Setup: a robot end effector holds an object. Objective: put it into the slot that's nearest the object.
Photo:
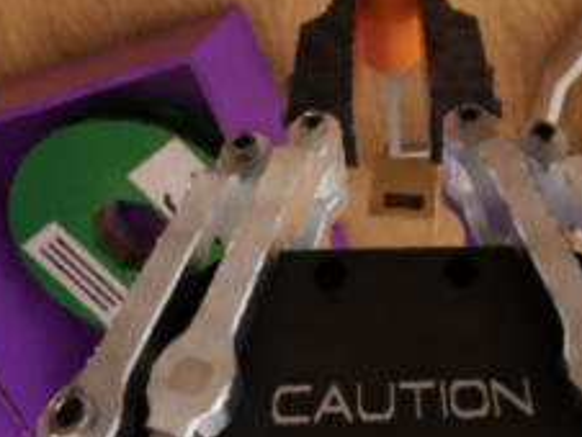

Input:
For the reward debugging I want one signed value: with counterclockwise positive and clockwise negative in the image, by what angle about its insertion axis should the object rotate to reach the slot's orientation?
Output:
-8°

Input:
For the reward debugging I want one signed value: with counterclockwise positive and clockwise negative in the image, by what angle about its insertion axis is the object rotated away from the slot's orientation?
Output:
8°

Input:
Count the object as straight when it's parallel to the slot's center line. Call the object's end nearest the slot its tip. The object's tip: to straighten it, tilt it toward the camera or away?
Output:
Toward, by 2°.

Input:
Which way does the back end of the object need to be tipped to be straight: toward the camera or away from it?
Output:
The back end needs to be tipped away from the camera.

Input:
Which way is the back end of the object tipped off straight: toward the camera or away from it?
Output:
The back end is tipped toward the camera.

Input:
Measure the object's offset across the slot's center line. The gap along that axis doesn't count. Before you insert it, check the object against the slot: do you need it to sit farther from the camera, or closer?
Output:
Closer

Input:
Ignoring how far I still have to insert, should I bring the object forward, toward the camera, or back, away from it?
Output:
I should bring it forward.

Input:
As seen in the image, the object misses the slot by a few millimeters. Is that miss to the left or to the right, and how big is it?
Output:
To the right, 3 mm
